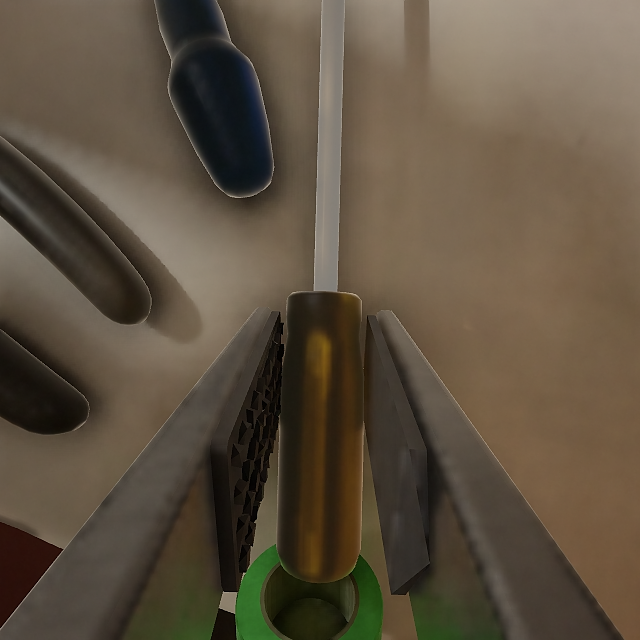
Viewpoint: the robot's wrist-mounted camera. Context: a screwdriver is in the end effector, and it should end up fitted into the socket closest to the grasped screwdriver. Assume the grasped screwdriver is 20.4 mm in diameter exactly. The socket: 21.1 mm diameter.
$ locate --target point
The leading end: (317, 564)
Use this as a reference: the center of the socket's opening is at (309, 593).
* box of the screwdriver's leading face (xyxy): [281, 543, 353, 590]
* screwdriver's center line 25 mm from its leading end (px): (320, 459)
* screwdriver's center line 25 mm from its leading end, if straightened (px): (318, 474)
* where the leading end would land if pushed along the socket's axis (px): (317, 578)
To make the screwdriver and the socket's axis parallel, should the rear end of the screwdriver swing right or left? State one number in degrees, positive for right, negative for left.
-1
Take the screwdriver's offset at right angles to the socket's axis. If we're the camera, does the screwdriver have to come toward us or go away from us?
toward us
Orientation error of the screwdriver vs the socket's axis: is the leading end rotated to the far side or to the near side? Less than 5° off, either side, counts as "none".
near side
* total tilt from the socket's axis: 16°
